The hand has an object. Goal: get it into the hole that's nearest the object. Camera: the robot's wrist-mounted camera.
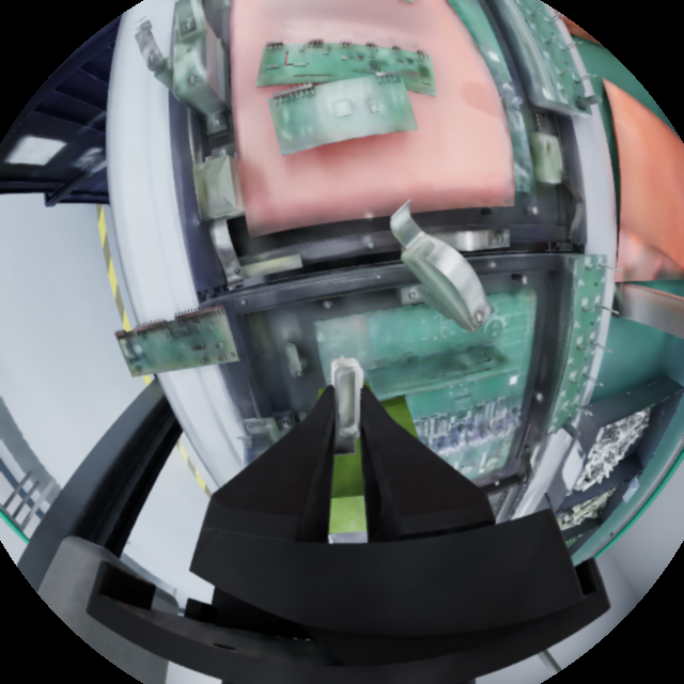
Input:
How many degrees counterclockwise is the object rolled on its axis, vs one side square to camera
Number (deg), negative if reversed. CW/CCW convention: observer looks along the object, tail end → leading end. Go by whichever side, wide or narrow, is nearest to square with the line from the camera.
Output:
9.7
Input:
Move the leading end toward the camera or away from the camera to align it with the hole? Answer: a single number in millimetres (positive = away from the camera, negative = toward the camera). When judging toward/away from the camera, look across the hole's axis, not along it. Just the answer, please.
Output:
10
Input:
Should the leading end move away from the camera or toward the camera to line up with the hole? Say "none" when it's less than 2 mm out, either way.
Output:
Away
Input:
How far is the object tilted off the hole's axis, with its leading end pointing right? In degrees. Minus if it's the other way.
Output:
-8.6
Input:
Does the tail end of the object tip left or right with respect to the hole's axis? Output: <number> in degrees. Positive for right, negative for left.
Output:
8.6
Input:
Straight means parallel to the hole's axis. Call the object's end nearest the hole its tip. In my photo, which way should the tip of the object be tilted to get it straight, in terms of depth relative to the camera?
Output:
Away from the camera
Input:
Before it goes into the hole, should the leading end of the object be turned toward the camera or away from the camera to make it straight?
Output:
away
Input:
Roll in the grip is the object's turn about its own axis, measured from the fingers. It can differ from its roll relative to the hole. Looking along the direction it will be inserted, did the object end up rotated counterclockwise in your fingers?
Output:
Yes
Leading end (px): (346, 433)
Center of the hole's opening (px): (342, 446)
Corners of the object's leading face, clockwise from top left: (334, 427), (355, 425), (360, 438), (337, 441)
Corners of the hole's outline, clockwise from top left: (331, 440), (353, 437), (354, 452), (330, 455)
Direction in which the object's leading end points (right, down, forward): [0.01, 0.95, 0.32]
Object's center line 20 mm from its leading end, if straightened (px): (340, 398)
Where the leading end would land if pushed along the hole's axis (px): (351, 458)
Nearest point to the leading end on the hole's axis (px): (337, 421)
